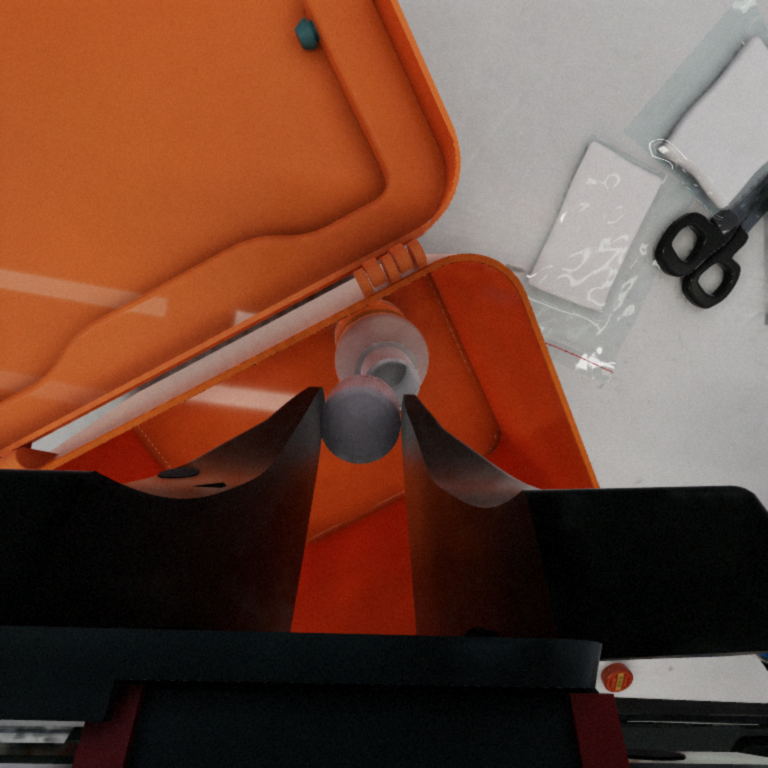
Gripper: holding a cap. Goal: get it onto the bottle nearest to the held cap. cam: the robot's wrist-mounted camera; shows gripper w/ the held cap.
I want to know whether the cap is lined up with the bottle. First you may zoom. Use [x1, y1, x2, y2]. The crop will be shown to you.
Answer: [270, 270, 500, 500]
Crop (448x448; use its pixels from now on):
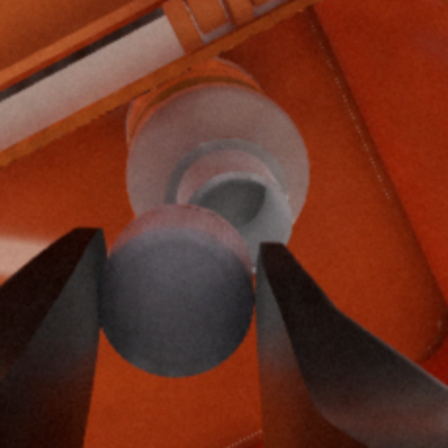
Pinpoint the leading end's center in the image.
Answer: (179, 274)
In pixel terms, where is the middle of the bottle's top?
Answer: (237, 224)
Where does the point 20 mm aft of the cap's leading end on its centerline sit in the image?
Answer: (174, 304)
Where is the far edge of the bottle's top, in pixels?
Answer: (250, 275)
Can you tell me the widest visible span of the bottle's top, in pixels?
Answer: 112 px
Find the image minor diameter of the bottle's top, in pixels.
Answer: 104 px
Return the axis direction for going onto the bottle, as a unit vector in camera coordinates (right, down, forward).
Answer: [-0.11, -0.31, 0.94]
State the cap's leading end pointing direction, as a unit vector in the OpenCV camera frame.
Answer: [-0.01, -0.19, 0.98]
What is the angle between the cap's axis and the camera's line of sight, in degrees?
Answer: 15 degrees
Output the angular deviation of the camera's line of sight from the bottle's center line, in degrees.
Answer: 20 degrees
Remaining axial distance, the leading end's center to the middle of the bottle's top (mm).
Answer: 11 mm
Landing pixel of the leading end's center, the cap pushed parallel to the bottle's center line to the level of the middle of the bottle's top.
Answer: (176, 255)
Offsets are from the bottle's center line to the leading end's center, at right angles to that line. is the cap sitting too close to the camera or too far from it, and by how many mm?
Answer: too far from the camera, 3 mm
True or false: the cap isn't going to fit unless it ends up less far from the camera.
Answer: True
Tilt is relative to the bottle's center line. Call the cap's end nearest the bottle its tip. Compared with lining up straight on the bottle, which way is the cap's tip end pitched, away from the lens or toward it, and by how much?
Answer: Away from the lens, 8°
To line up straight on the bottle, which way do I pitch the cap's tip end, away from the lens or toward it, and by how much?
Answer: Toward the lens, 8°
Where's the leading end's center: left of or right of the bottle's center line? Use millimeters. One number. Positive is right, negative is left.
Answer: -14
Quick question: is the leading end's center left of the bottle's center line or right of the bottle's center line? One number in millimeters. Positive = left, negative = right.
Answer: 14
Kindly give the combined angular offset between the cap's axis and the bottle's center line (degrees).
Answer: 9 degrees
